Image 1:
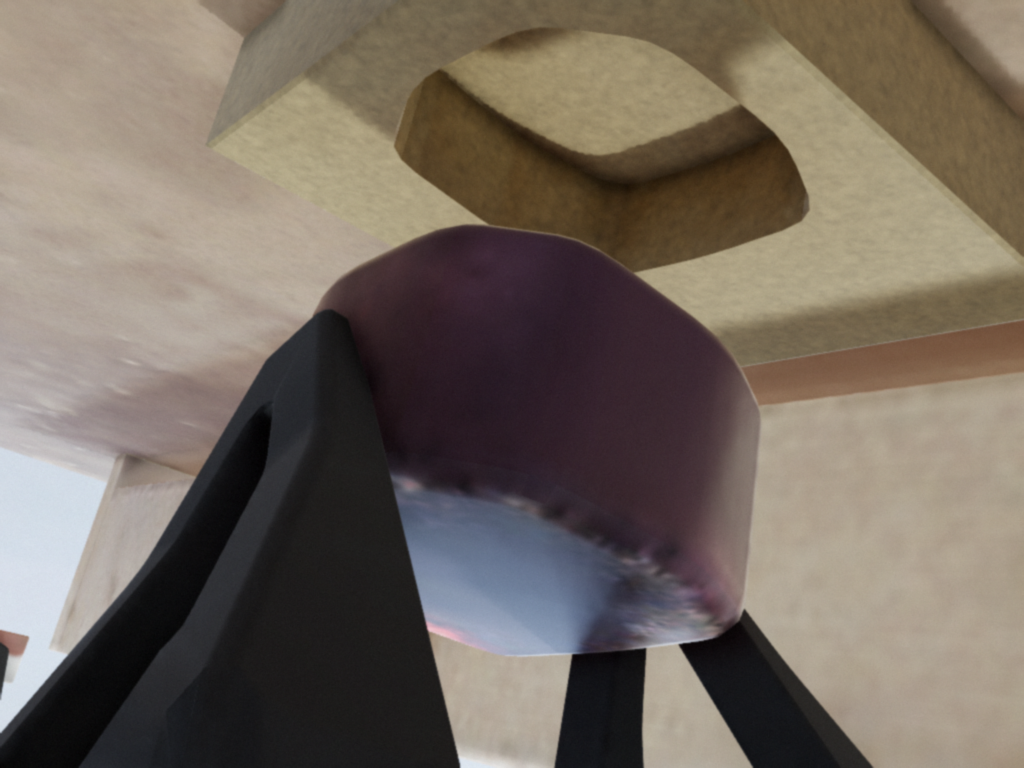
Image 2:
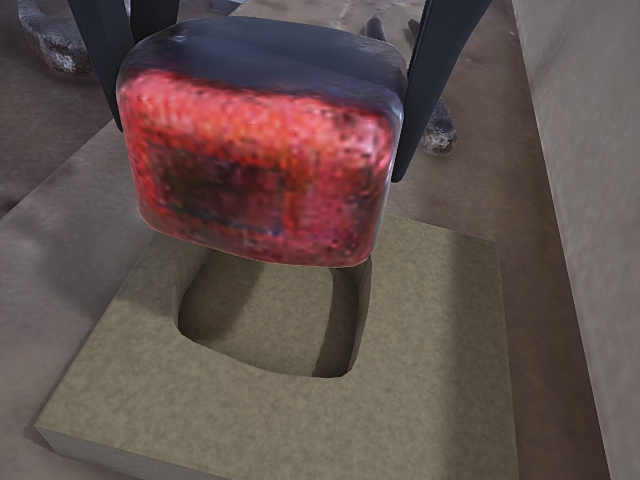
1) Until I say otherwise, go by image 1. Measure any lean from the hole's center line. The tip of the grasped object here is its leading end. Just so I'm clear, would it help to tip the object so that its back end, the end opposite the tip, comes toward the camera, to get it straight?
No
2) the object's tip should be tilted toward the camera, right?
yes
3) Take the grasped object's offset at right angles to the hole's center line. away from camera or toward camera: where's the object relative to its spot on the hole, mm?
toward camera, 4 mm
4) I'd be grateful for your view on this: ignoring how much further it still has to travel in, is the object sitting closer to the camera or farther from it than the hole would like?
closer
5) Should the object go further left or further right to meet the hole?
right
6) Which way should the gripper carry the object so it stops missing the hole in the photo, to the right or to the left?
It should carry it to the right.
